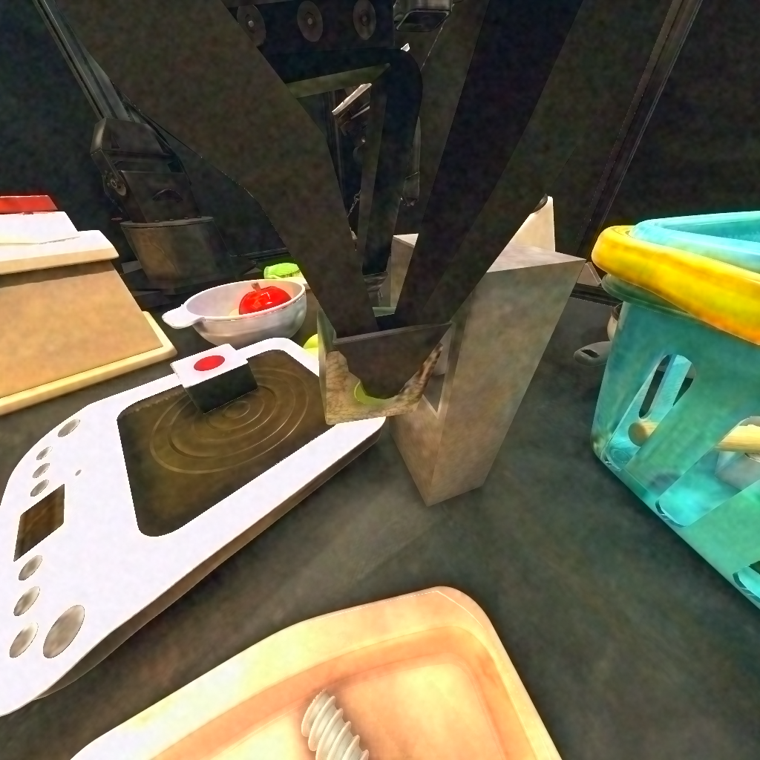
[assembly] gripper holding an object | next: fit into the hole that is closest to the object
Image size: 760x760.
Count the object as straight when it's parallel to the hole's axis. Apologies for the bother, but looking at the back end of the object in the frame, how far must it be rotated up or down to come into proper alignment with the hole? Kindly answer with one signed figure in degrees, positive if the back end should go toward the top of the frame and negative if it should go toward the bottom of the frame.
-7°

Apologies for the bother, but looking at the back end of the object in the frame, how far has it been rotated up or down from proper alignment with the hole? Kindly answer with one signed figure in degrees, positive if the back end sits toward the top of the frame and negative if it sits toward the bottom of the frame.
+7°

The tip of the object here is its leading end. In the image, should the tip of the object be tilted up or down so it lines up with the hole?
up

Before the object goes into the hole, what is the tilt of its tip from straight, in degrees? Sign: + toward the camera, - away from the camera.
-2°

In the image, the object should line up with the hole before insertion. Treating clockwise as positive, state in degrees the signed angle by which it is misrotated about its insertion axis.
+11°

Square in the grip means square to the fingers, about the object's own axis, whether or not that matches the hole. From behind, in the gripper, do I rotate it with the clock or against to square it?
against

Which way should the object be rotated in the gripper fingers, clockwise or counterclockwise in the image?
Counterclockwise
